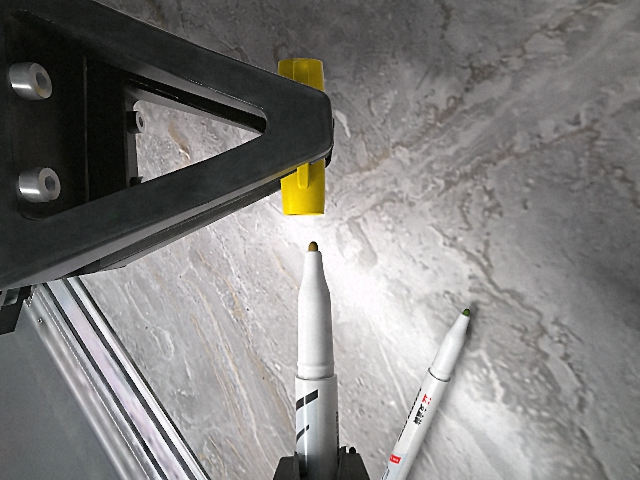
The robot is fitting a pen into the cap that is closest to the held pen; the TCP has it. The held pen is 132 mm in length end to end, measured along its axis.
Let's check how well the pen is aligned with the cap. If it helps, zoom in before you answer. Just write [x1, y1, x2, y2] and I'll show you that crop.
[210, 170, 410, 370]
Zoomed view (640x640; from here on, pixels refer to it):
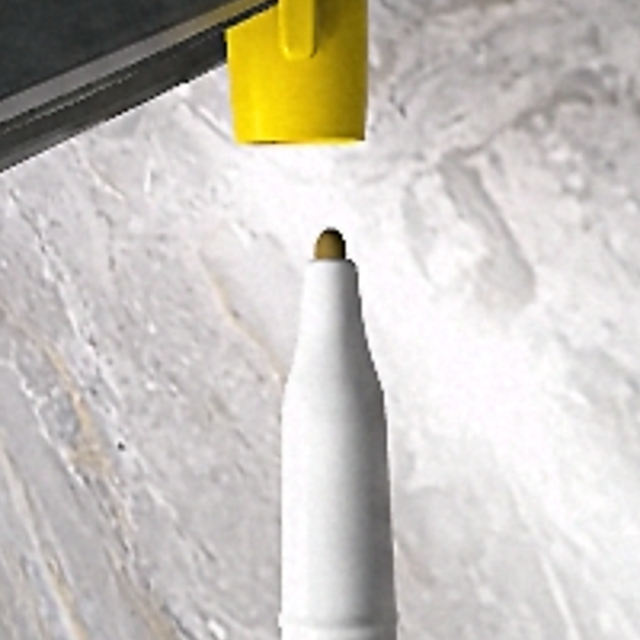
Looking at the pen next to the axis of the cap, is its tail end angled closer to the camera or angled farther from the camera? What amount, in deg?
Closer, 9°
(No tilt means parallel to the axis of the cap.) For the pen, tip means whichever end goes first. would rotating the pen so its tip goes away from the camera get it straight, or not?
no
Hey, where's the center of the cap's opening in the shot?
[300, 142]
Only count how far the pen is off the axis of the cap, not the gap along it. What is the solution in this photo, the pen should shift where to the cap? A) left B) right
A
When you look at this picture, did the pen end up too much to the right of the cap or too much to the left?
right
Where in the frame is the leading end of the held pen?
[330, 227]
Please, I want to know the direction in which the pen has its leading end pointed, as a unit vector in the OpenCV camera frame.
[-0.03, -0.99, 0.14]
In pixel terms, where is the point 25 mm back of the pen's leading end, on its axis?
[337, 555]
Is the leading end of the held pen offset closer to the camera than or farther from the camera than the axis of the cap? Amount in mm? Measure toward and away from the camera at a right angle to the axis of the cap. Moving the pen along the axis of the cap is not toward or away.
Hard to tell from this view: somewhere between 27.0 mm closer and 2.0 mm closer. I'd look again from closer, or from another side.
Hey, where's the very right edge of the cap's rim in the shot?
[358, 141]
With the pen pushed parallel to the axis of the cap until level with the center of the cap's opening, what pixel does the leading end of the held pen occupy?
[327, 138]
